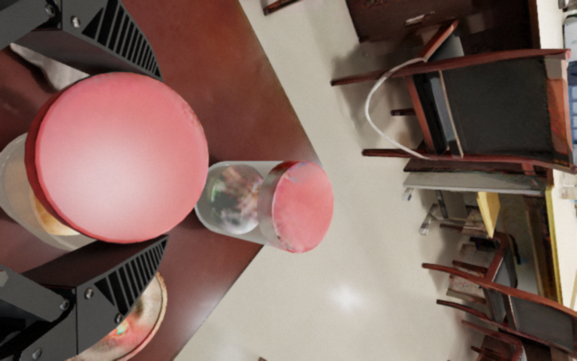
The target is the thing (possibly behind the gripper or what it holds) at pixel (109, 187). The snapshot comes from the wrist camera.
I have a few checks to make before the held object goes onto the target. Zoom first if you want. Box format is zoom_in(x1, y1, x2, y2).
zoom_in(0, 40, 310, 350)
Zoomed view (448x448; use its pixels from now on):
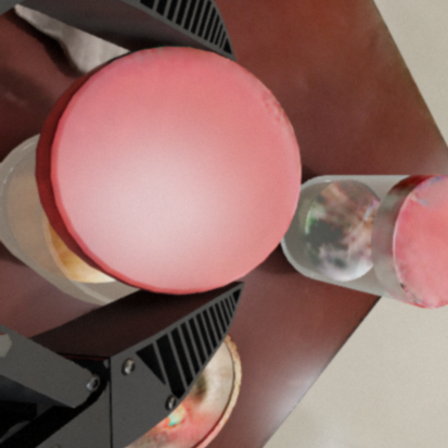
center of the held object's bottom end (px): (176, 171)
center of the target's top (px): (158, 213)
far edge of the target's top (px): (248, 216)
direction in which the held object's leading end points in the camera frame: [-0.72, -0.05, 0.69]
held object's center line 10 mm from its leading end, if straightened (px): (189, 171)
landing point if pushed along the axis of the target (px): (159, 172)

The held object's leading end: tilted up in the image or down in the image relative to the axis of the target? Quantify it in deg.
0.4° up

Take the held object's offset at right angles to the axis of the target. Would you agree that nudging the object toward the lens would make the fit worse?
Yes

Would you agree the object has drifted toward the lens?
Yes
